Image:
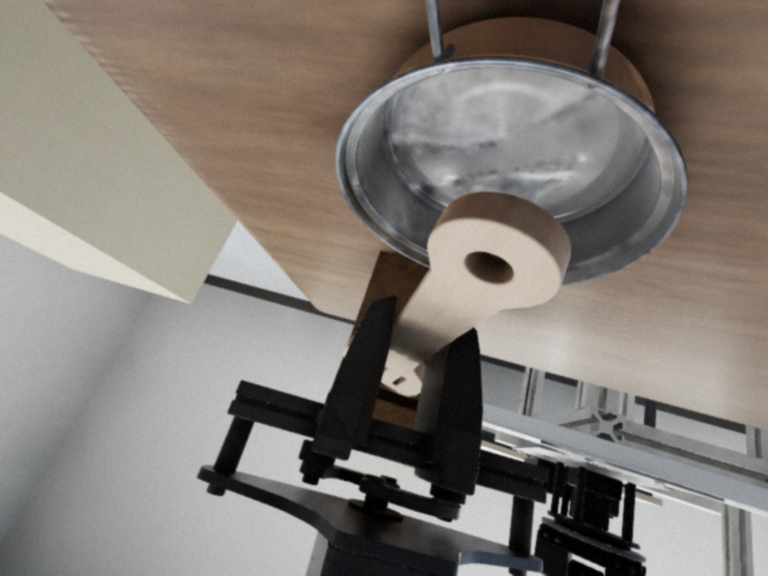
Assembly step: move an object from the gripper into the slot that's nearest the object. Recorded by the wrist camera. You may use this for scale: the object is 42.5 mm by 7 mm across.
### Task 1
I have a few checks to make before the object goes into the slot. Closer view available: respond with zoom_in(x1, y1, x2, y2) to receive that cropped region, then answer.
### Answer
zoom_in(270, 240, 500, 470)
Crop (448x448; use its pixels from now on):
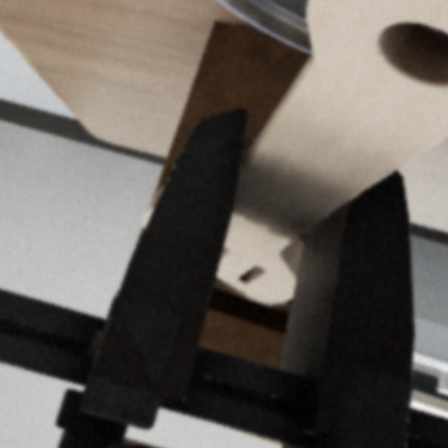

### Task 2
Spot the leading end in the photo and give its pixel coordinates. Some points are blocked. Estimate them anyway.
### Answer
x=209, y=258

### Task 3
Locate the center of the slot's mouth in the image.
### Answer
x=231, y=300

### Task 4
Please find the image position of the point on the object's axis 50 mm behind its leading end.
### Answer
x=245, y=222

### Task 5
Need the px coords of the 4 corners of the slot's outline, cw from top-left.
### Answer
x=163, y=262, x=308, y=310, x=301, y=339, x=153, y=290

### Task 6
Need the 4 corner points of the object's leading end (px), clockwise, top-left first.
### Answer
x=159, y=215, x=270, y=280, x=259, y=302, x=146, y=237

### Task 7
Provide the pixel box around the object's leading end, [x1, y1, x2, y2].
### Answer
[146, 215, 270, 302]

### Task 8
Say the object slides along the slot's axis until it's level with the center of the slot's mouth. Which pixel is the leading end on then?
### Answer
x=207, y=260

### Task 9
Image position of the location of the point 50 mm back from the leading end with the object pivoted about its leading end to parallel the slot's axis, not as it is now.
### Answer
x=229, y=230

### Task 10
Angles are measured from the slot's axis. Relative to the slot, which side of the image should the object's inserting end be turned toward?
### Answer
Right

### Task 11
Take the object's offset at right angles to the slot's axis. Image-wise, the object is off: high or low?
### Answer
High

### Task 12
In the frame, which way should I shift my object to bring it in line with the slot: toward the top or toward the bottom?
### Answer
bottom

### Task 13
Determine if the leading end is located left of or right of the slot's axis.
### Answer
left

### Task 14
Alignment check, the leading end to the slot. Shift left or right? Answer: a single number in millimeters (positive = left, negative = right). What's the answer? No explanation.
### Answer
-7

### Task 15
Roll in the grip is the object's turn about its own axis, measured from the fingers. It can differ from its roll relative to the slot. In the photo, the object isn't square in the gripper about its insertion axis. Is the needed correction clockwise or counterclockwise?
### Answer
Counterclockwise

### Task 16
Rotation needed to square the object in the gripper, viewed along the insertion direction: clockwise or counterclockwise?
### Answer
Counterclockwise

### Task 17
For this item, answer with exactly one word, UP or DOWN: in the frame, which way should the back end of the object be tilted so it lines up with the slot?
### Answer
DOWN

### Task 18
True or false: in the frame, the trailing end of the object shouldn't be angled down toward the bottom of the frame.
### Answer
False

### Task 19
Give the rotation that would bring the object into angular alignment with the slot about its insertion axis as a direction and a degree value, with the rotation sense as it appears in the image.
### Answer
anticlockwise 11 deg

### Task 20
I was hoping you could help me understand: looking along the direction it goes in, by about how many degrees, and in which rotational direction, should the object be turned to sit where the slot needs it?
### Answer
11° counterclockwise

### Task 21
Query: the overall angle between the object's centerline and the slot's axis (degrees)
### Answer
5 degrees
